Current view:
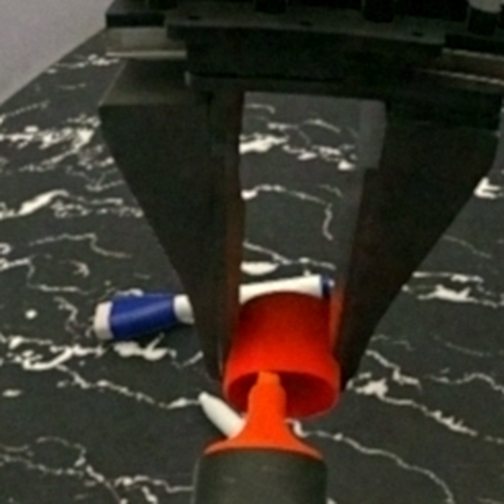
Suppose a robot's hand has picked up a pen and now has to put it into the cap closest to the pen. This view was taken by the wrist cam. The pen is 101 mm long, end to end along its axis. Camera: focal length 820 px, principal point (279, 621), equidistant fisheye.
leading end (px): (269, 371)
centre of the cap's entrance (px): (281, 395)
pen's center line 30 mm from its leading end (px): (261, 480)
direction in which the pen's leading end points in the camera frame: [0.05, -0.91, 0.42]
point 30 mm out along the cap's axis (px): (274, 494)
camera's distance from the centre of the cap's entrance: 19.6 cm
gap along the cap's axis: 2.9 mm
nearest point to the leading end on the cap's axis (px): (280, 403)
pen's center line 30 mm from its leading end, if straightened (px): (260, 473)
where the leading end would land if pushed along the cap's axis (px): (269, 363)
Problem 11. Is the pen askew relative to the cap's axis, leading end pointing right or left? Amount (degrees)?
0°
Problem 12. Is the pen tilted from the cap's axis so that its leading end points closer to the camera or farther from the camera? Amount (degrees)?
closer, 5°
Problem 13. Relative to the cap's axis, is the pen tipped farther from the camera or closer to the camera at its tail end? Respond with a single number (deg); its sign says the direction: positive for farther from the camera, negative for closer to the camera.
5
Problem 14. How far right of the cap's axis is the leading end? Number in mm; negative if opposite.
-3.1
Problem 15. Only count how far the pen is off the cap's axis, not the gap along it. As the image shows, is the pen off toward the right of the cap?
No
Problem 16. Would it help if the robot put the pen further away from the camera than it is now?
Yes
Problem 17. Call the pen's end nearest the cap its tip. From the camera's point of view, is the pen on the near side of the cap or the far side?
The near side.
